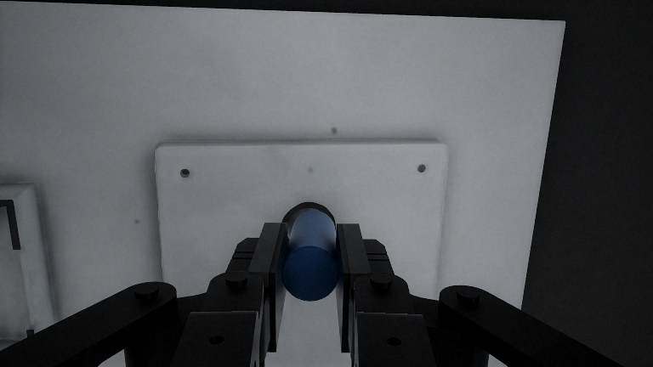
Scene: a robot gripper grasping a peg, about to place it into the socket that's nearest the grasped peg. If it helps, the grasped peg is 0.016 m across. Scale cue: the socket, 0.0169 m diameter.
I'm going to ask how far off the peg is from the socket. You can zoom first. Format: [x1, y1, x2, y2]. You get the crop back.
[230, 177, 420, 367]
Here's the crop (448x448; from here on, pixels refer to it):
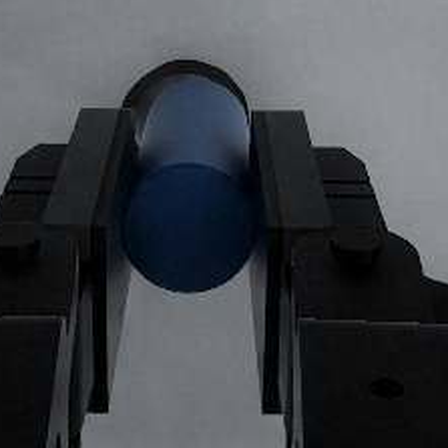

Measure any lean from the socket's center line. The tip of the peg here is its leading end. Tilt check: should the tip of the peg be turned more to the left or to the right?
left

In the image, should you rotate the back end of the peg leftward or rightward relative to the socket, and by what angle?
Rightward, 6°

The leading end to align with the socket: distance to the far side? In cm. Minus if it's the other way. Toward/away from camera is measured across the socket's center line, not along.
0.3

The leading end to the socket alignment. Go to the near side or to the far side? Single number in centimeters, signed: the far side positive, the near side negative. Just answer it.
0.3

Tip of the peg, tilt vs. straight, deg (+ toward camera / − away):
-11°

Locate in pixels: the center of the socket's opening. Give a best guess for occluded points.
[183, 122]

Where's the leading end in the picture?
[197, 127]

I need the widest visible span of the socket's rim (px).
103

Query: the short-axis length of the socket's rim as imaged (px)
94

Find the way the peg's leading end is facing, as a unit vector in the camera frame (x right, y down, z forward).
[0.00, -0.15, 0.99]

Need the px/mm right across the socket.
6.0

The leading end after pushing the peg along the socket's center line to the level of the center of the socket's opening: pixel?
[188, 105]

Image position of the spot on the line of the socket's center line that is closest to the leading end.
[192, 145]

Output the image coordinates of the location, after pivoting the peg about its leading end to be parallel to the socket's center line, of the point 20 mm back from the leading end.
[218, 180]
